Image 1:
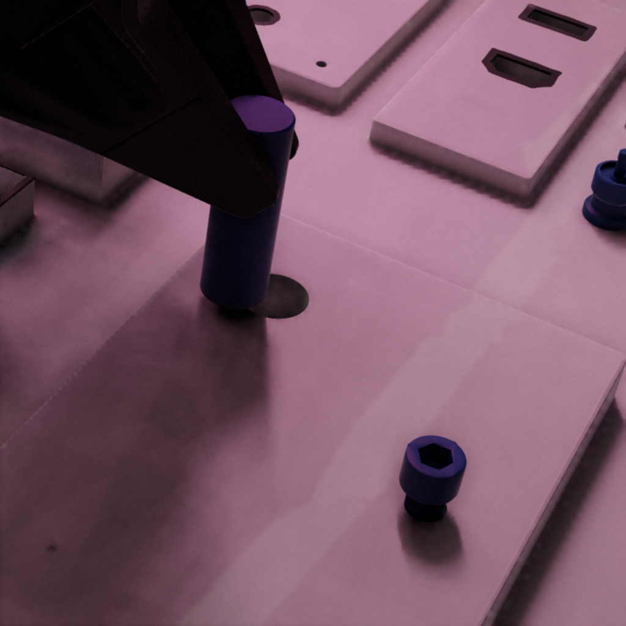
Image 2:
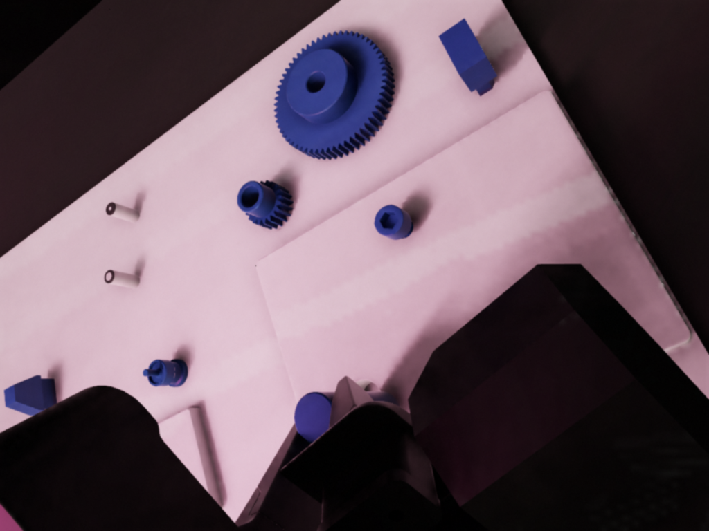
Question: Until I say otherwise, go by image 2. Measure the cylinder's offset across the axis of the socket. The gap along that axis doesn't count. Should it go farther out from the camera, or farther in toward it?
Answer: Farther out from the camera, 10 mm.
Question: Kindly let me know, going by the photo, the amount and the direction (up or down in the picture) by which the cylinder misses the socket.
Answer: Down, 5 mm
